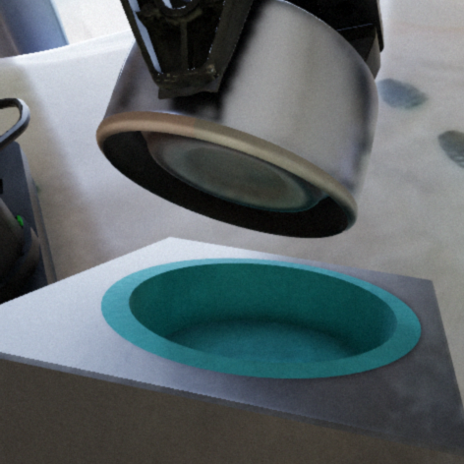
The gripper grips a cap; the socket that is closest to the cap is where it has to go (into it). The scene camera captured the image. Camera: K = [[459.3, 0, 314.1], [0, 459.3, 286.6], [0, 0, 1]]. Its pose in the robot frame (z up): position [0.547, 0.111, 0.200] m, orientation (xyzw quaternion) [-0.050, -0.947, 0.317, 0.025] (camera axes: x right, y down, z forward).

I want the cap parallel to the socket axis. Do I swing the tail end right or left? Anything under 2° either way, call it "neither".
left
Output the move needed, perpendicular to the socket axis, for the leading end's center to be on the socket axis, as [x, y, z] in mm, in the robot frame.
[-12.6, 6.2, 1.5]
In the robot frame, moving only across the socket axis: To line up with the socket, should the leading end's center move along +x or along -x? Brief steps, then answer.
Move right ≈ 12.8 mm, along [-0.99, 0.08, -0.15]
Move to the far side ≈ -6.2 mm, along [0.01, -0.83, -0.55]
x: 12.8 × -0.99 + -6.2 × 0.01 = -12.7 mm
So: -x
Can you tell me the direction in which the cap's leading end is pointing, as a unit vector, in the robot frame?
[0.33, 0.82, -0.47]
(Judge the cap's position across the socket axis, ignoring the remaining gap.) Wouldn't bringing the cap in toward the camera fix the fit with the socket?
Yes
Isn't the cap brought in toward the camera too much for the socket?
No
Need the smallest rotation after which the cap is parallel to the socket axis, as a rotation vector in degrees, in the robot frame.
[-25, 11, 3]
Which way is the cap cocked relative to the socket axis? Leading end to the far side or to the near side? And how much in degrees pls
near side, 25°
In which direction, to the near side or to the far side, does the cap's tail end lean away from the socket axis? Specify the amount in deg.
far side, 25°
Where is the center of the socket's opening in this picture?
(268, 300)
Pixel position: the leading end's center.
(230, 195)
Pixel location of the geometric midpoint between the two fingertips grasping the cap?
(254, 166)
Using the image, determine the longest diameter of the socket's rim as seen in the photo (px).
269 px
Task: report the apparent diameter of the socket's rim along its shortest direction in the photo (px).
97 px
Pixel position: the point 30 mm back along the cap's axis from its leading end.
(259, 97)
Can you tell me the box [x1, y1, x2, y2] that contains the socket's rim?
[128, 263, 397, 362]
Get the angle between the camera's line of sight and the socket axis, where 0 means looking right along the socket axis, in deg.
70°
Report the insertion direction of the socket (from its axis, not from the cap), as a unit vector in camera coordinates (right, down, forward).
[-0.12, 0.94, 0.31]
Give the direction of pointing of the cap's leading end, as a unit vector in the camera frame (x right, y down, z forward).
[-0.25, 0.96, -0.14]
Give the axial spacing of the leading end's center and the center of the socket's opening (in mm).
27.3 mm
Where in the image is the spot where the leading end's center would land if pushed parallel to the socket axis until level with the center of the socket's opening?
(224, 289)
